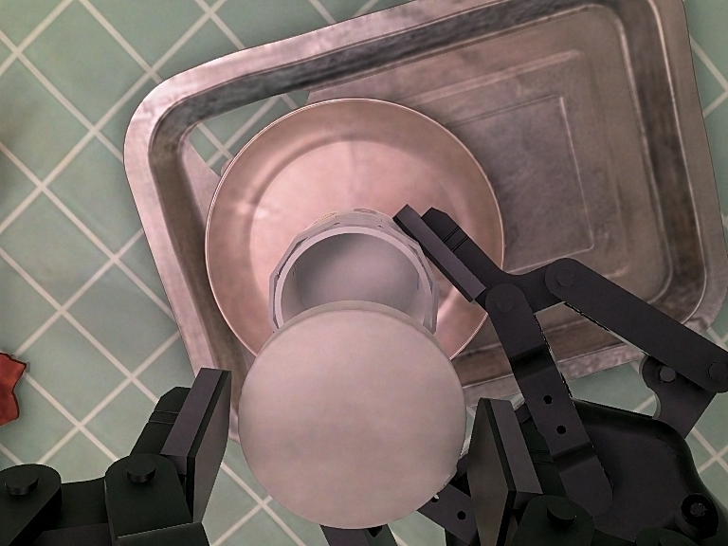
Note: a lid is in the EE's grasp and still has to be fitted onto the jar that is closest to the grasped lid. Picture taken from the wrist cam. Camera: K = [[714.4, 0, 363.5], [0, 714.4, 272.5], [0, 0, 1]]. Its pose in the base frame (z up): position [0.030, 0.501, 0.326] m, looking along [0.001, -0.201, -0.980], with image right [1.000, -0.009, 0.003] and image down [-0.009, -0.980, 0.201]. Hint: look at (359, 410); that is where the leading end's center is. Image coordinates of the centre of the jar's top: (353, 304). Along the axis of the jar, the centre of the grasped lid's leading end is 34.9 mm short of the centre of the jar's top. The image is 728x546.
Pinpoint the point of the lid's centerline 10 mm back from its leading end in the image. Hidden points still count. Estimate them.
(359, 425)
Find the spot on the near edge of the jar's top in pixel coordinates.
(355, 225)
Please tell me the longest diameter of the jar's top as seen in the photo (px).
158 px
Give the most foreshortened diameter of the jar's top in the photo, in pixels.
152 px
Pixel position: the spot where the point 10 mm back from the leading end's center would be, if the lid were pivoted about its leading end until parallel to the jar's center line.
(359, 427)
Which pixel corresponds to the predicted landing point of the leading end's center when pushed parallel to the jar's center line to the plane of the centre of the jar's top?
(359, 364)
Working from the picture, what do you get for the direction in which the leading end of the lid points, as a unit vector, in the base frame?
[0.00, -0.05, -1.00]
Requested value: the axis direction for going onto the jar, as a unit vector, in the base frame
[0.00, 0.00, -1.00]
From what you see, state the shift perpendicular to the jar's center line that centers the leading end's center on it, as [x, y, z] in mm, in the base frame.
[-1.6, 18.1, 0.0]
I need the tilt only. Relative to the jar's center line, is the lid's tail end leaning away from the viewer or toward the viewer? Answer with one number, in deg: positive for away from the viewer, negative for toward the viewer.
-3
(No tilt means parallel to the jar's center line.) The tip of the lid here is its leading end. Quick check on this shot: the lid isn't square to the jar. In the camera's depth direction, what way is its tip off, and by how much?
Away from the camera, 3°
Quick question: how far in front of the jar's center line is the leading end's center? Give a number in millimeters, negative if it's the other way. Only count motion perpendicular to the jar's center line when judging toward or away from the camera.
-18.1
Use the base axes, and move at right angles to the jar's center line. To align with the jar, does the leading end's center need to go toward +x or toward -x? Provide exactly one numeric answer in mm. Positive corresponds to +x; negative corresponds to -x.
-1.6
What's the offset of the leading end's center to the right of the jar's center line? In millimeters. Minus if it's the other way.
2.3
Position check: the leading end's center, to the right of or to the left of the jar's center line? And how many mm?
Right, 2.3 mm
